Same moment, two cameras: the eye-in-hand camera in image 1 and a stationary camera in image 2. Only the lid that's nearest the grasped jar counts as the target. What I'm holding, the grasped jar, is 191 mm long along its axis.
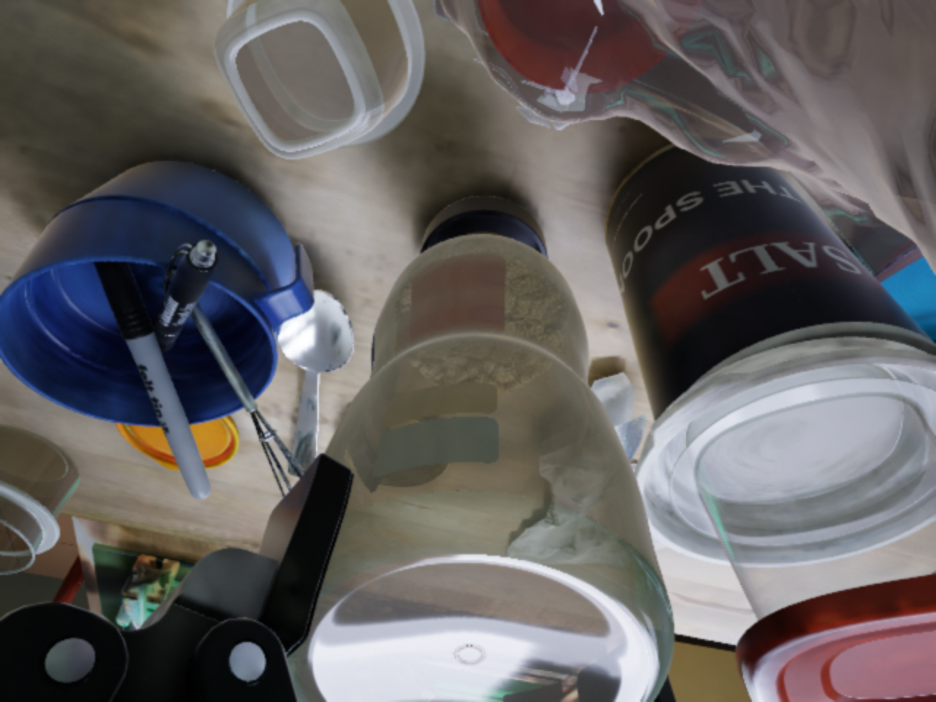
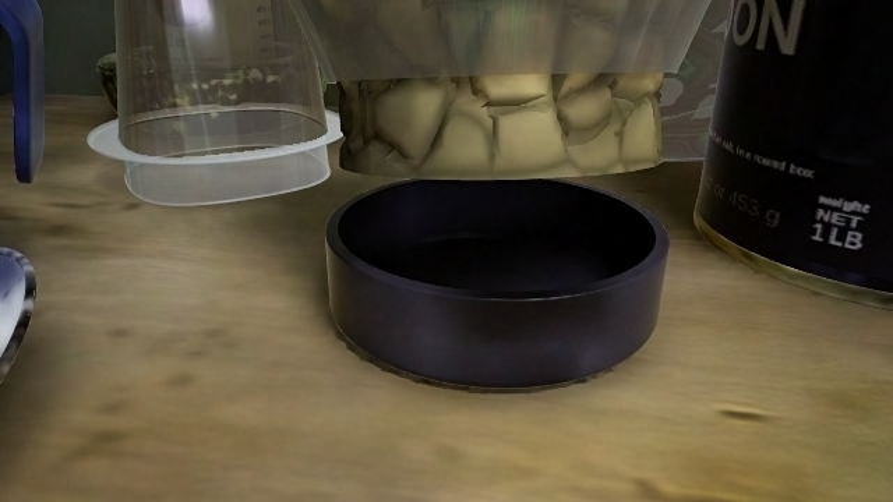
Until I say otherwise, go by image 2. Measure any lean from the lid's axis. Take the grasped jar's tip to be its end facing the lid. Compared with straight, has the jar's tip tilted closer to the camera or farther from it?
Closer to the camera.
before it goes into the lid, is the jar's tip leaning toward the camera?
yes
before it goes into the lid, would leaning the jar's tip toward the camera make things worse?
yes
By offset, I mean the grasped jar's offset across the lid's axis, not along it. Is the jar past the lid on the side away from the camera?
No
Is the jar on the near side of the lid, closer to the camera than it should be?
Yes
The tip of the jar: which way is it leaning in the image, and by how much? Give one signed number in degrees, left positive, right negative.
-2°
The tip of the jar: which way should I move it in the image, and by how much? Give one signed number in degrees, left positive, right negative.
2°
